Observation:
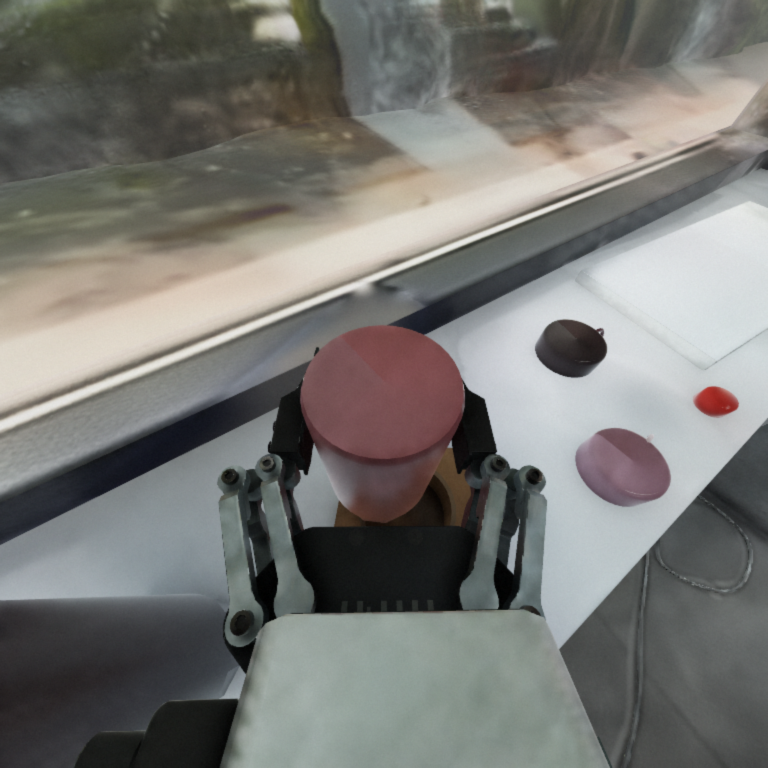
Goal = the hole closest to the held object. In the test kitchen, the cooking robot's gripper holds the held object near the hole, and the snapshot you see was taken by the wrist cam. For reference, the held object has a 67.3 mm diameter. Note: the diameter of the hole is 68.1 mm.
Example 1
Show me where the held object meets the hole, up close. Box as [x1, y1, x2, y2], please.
[300, 340, 550, 590]
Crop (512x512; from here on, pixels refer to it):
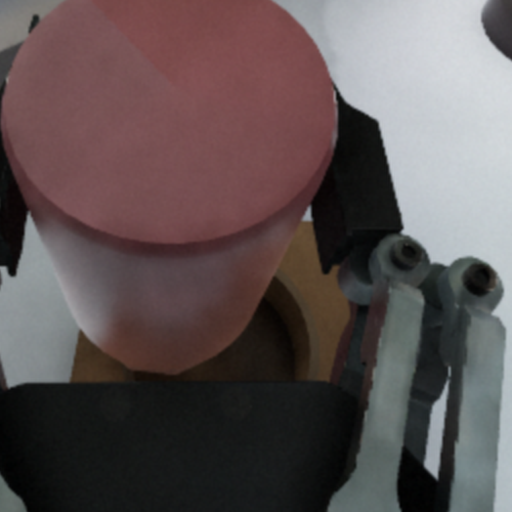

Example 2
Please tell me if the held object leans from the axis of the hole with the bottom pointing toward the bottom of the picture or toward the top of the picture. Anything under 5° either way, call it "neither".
neither

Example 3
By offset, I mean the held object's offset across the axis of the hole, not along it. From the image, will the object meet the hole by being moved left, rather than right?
No

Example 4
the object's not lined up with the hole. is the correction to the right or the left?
to the right

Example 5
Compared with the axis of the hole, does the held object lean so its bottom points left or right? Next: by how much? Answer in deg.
1° left

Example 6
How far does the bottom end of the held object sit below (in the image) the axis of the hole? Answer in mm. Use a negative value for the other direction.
-16

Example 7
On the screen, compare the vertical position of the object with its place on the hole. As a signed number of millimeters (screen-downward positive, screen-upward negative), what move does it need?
+16 mm
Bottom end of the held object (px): [162, 287]
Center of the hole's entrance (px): [219, 341]
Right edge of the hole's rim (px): [310, 341]
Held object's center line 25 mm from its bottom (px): [163, 265]
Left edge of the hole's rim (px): [128, 341]
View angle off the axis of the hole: 13°
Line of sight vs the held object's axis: 17°
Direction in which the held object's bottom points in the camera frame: [-0.02, 0.57, 0.82]
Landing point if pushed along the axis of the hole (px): [162, 297]
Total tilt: 1°
